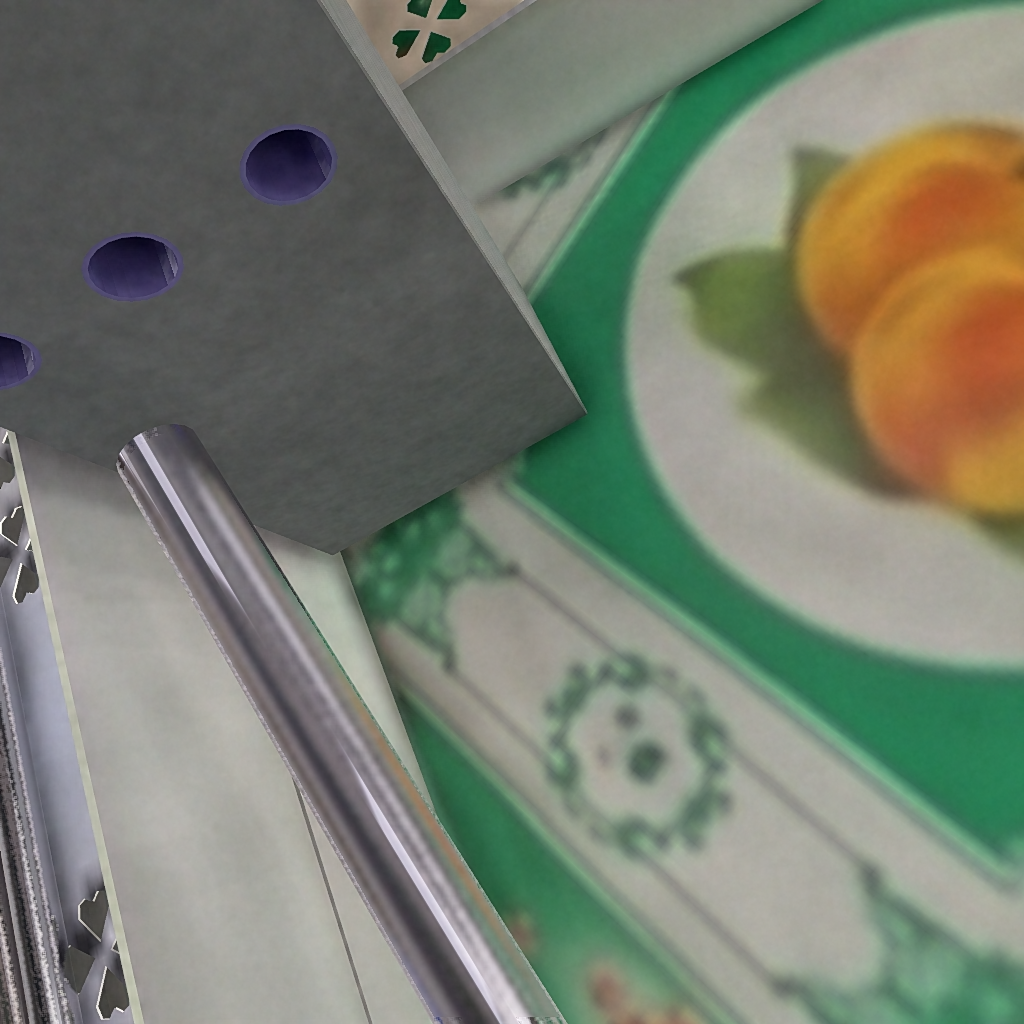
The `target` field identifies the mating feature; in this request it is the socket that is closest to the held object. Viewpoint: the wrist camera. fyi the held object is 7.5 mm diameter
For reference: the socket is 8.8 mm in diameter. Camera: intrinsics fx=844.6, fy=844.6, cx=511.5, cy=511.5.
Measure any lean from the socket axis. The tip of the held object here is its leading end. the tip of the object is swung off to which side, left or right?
left
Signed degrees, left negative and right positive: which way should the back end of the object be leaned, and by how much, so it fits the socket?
-11°
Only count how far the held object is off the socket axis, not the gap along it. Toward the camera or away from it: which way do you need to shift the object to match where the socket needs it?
Away
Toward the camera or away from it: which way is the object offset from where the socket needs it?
Toward
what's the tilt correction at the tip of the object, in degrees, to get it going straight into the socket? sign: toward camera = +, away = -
+5°
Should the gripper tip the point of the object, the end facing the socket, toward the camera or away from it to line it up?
Toward the camera
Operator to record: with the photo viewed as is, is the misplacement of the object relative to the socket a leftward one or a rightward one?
Leftward
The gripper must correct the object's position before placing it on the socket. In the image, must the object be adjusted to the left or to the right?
To the right
